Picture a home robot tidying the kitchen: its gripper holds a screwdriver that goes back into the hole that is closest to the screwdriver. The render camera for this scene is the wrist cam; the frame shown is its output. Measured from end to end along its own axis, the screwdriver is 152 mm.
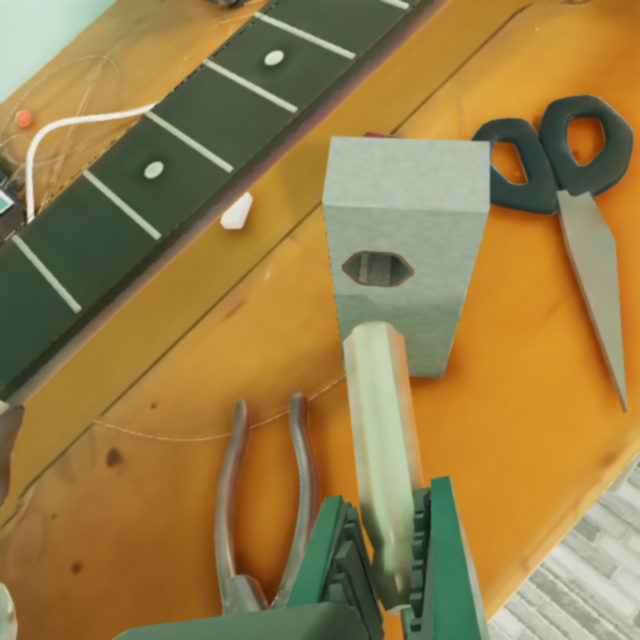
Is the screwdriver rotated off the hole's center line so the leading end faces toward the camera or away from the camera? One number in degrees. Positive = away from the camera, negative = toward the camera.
11.8
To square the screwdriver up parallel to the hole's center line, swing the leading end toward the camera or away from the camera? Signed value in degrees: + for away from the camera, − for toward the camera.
-11.8
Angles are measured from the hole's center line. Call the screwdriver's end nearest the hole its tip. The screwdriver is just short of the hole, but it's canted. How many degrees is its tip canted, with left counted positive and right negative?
+10.3°
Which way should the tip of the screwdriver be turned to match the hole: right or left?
Right
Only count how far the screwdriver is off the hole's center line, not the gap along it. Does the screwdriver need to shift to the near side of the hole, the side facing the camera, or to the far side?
far
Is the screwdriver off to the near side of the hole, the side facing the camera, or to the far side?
near
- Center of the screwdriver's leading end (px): x=372, y=331
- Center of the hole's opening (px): x=377, y=269
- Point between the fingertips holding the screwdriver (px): x=399, y=537
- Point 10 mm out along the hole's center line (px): x=374, y=301
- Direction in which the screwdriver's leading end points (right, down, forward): [-0.06, -0.79, 0.61]
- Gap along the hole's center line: 20 mm
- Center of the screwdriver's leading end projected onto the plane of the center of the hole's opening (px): x=377, y=266
